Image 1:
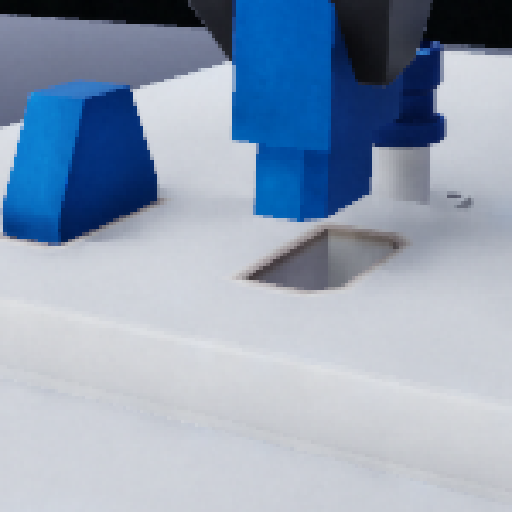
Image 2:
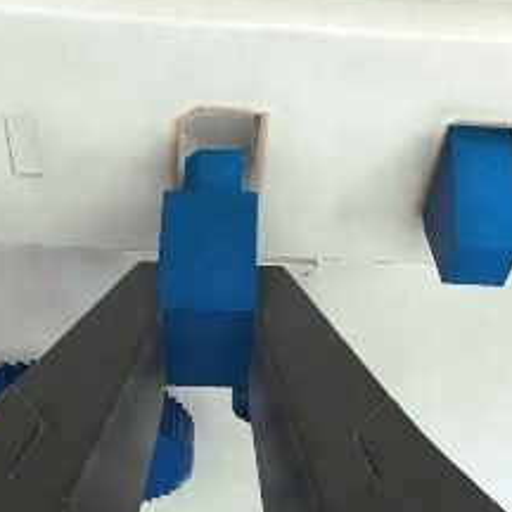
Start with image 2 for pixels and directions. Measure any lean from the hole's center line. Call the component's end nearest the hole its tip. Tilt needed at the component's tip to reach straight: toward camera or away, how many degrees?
Away, 2.4°
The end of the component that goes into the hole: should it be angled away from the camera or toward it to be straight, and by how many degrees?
Away from the camera, 2.4°
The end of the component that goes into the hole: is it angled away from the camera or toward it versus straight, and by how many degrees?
Toward the camera, 2.4°
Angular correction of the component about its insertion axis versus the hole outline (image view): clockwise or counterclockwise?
clockwise
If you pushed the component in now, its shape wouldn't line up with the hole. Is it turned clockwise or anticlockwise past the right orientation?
It's turned anticlockwise past it.
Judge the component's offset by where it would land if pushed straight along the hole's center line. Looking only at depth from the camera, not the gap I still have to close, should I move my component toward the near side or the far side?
Toward the far side.
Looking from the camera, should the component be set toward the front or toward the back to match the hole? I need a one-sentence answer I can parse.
It should be set toward the back.
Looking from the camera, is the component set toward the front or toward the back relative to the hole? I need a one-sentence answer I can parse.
It is set toward the front.
